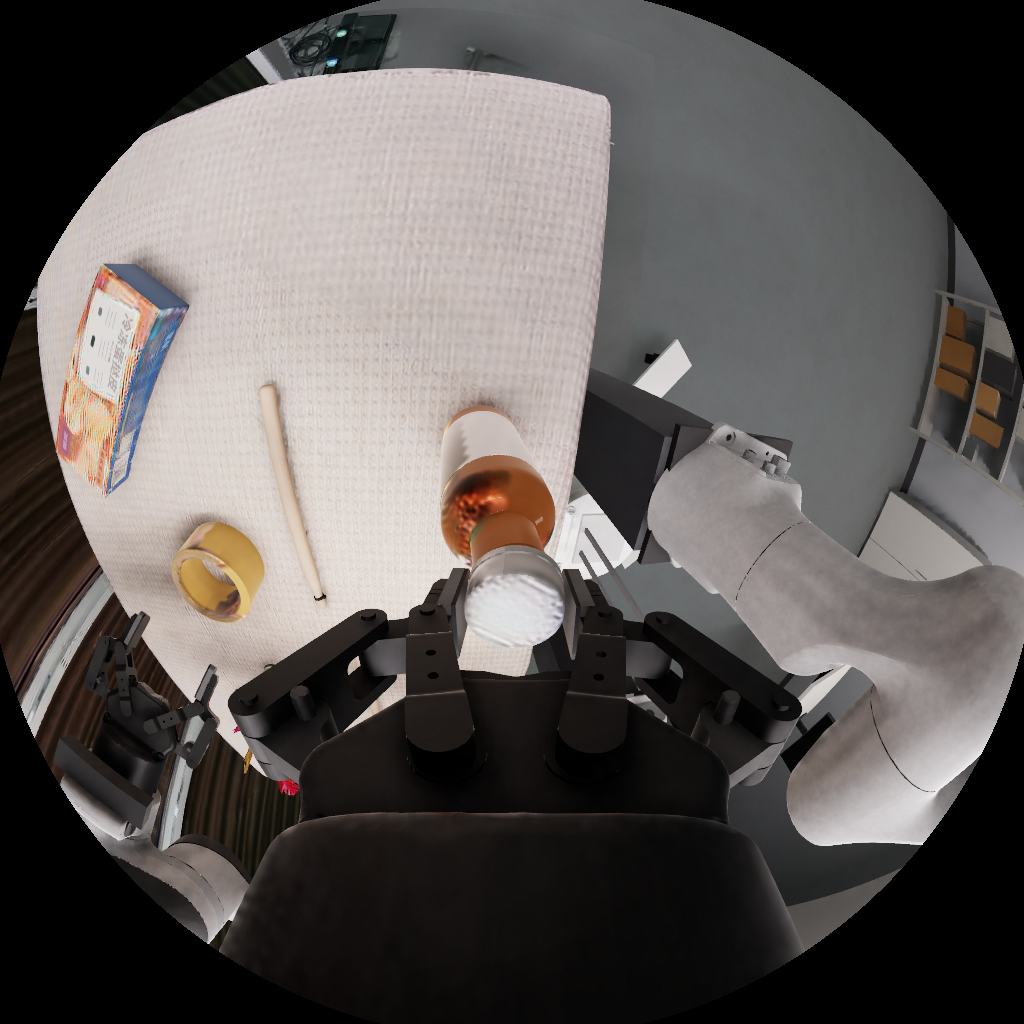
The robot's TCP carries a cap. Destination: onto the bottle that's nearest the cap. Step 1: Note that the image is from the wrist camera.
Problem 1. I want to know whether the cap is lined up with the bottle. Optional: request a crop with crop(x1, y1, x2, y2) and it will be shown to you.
crop(440, 520, 580, 660)
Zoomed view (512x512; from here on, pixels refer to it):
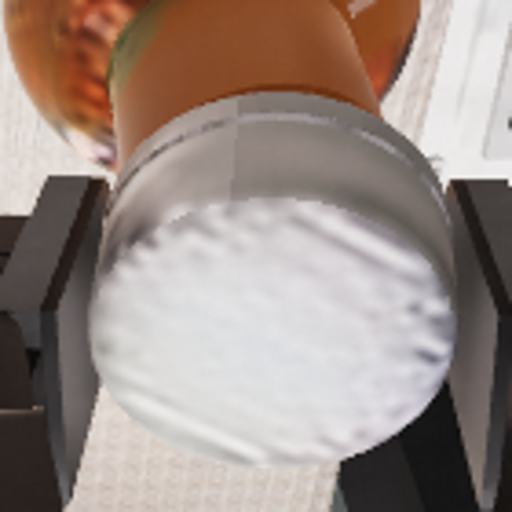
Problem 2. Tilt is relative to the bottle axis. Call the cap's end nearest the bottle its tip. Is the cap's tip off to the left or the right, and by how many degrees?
The right, 10°
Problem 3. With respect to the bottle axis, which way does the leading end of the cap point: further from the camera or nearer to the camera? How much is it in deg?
8° further
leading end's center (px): (277, 240)
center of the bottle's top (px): (264, 198)
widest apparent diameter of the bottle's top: 279 px
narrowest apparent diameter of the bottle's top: 207 px
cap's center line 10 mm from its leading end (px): (277, 293)
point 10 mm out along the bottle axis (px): (281, 253)
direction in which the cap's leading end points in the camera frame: [0.01, -0.43, 0.90]
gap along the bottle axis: 7.7 mm
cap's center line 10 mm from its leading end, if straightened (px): (295, 299)
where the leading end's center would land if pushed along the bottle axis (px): (264, 198)
